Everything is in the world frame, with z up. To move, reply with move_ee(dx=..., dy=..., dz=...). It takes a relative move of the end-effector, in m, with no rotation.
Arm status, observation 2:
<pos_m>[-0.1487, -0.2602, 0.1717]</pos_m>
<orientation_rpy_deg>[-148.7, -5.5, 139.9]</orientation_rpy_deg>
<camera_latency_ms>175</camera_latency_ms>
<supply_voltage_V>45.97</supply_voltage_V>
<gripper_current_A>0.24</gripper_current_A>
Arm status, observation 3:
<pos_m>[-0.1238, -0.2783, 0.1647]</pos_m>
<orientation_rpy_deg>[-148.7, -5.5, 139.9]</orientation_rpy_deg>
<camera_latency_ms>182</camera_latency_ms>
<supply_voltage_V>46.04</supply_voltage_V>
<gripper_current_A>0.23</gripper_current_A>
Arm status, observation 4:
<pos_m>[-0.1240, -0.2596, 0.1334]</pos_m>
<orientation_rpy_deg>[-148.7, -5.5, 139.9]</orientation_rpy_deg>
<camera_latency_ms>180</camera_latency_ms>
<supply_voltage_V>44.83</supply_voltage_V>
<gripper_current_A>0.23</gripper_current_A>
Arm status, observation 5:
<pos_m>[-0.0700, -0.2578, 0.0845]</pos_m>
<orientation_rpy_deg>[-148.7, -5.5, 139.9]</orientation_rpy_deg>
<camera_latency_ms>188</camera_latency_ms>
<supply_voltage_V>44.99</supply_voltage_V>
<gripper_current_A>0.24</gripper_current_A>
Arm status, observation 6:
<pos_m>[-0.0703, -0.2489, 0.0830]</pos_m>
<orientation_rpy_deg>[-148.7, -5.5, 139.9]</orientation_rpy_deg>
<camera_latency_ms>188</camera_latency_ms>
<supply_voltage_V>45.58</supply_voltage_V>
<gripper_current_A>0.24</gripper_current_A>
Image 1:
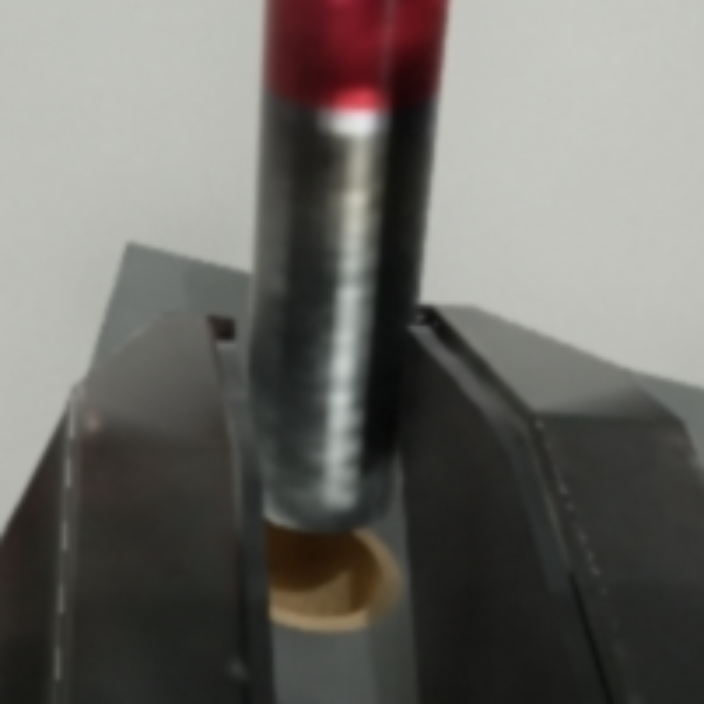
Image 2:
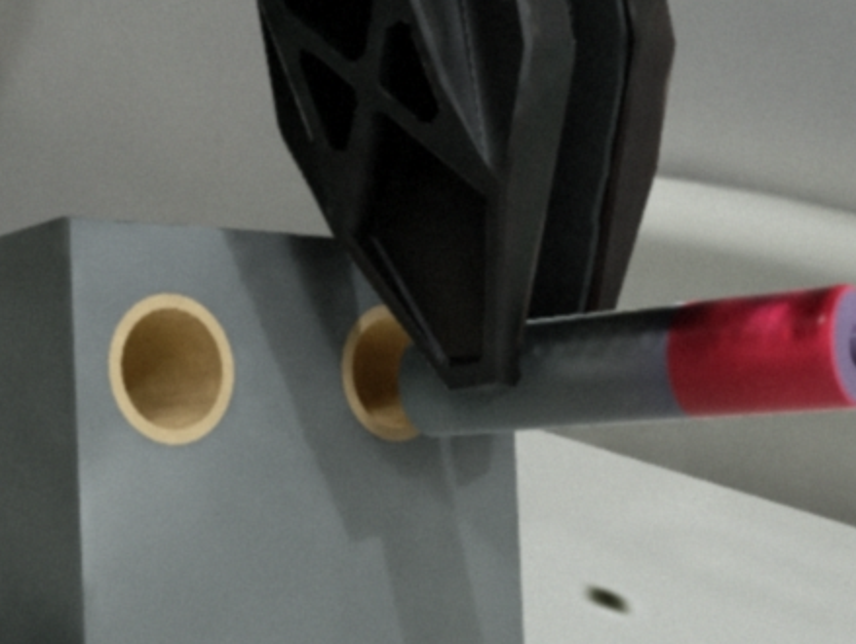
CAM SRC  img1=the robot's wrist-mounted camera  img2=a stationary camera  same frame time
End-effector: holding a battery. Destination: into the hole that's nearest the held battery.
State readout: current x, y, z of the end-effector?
[-0.0703, -0.2489, 0.0830]
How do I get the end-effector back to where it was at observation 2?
move_ee(dx=-0.0784, dy=-0.0113, dz=0.0887)
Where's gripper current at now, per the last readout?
0.24 A
